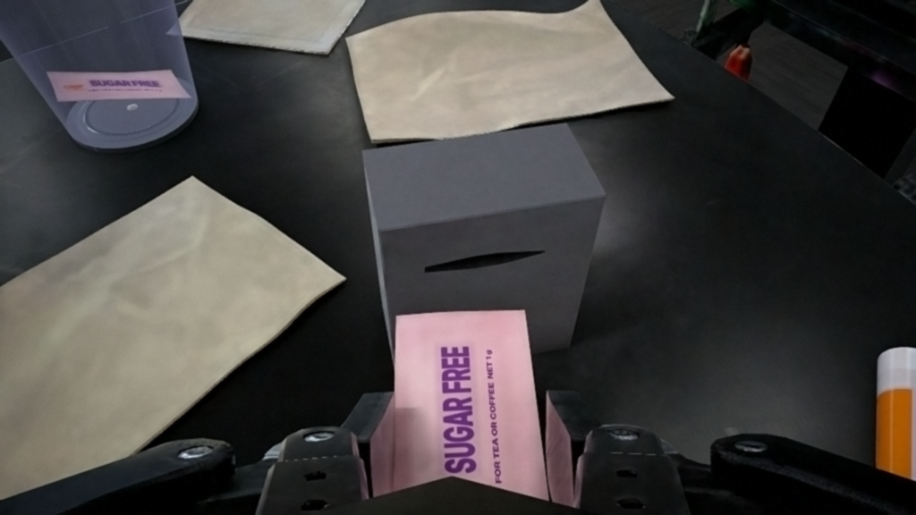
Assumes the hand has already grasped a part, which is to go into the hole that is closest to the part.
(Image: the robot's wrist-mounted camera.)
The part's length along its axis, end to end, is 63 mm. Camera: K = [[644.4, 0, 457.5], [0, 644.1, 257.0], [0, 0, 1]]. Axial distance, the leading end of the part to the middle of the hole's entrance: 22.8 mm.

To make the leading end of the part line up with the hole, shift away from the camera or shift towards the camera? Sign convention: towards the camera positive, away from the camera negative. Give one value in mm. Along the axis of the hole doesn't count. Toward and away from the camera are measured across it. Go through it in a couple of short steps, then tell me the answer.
Leading end at (460, 311), hole at (485, 260)
Gap along the axis ≈ 22.8 mm
Pushed straight in, it lands at (443, 251)
Its miss has a component of 21.6 px towards the camera
Scale that way ≈ 2.16 px/mm
Offset = 21.6 / 2.16 = 10.0 mm
So: -10.0

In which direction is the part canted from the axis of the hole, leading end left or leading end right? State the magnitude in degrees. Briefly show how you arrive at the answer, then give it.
Leading end at (460, 311)
30 mm back along its center line: (465, 414)
If it were straight, that would be at (488, 409)
The difference has a component of 23.5 px left
At about 4.13 px/mm, that's 23.5 / 4.13 = 5.7 mm
Its tail end leans asin(5.7 / 30) = 11° that way, so its leading end points right
So: right, 11°

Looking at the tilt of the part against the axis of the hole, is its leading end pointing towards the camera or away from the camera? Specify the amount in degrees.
towards, 1°

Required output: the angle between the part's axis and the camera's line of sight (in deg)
56°
